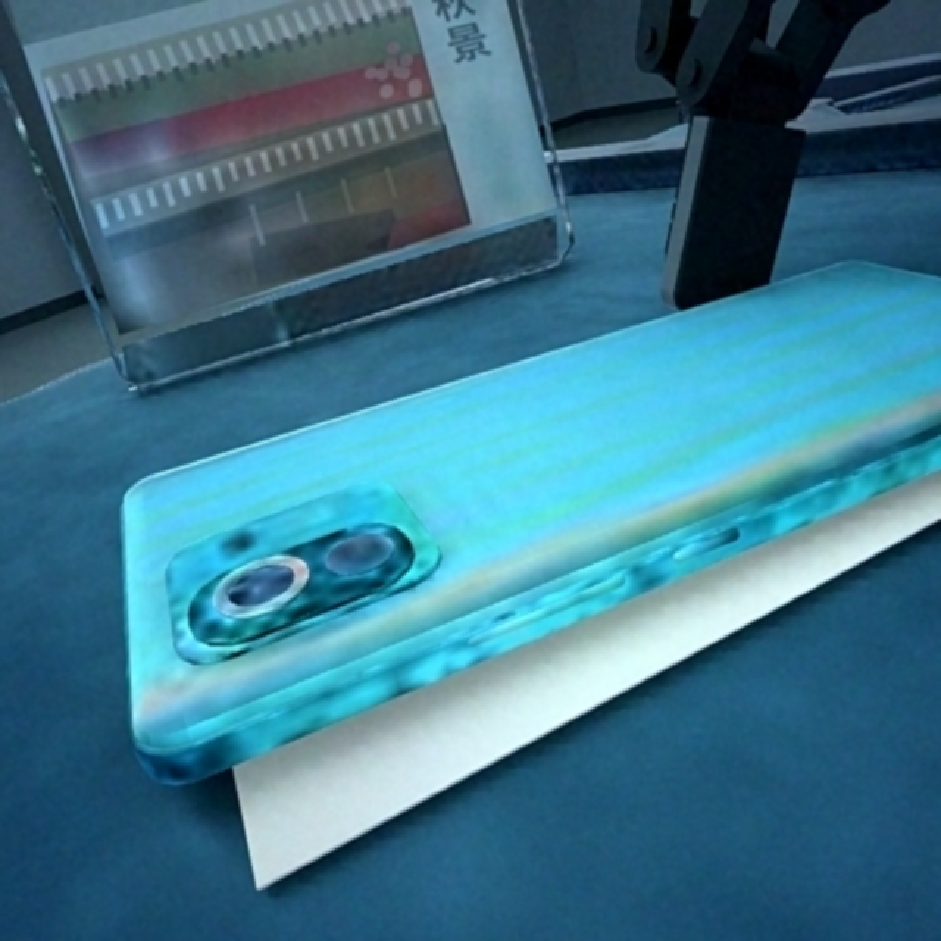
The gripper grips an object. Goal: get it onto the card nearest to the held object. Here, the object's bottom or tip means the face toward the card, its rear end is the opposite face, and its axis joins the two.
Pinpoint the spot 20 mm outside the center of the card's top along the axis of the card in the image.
(594, 363)

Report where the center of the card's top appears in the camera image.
(613, 472)

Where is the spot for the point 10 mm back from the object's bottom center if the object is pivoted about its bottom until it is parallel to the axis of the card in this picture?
(603, 397)

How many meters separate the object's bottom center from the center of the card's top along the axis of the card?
0.004 m

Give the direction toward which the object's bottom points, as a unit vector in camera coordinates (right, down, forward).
[0.18, 0.86, 0.47]

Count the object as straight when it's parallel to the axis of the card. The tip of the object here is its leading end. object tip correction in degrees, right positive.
3

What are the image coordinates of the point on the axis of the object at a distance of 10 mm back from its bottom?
(606, 397)

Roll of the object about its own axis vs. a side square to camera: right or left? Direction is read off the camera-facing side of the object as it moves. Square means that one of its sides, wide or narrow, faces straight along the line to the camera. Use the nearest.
right

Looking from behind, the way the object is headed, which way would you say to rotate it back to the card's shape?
Counterclockwise.

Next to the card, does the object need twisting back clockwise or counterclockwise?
counterclockwise

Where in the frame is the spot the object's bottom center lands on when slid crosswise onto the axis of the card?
(609, 450)

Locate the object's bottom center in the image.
(613, 451)

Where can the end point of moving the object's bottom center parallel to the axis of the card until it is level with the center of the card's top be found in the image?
(616, 473)

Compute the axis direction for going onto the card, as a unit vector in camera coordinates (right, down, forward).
[0.23, 0.87, 0.44]

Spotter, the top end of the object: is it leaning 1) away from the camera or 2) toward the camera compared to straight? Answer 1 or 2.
2

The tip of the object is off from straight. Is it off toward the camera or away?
away

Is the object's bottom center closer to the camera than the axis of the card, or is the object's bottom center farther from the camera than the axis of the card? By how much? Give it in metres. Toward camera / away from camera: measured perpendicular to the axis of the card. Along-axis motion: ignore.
0.000 m

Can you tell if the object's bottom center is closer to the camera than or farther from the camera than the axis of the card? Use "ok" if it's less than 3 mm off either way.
ok
